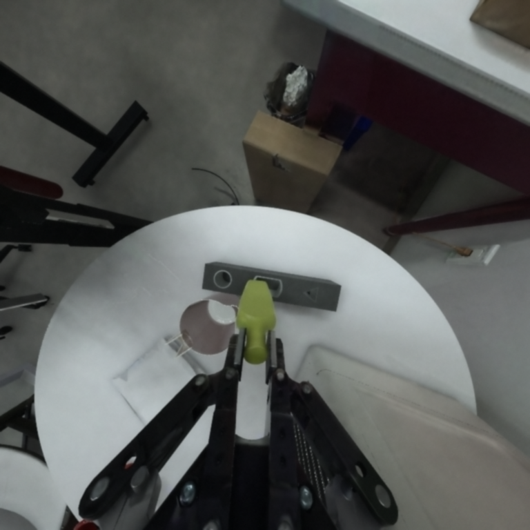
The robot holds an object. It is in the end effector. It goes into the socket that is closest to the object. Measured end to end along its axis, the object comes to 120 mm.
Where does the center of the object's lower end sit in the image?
(256, 286)
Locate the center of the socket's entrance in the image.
(267, 286)
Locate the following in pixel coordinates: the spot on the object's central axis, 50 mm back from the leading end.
(256, 306)
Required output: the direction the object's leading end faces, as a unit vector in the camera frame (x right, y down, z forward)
[-0.04, -0.36, 0.93]
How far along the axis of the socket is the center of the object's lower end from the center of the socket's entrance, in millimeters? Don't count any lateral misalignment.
Can't tell exactly when looking along the axis: about 0 to 19 mm. A look from the side would help.
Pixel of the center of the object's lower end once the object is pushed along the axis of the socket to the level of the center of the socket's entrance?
(257, 286)
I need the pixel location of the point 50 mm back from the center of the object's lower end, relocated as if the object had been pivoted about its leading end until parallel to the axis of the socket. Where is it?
(252, 295)
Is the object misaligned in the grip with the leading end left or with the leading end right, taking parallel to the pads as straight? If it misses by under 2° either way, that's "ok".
ok
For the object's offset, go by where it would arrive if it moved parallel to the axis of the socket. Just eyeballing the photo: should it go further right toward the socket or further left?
It should go further right.
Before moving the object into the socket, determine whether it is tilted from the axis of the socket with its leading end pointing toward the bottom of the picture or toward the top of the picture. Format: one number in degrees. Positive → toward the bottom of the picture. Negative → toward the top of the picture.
-16
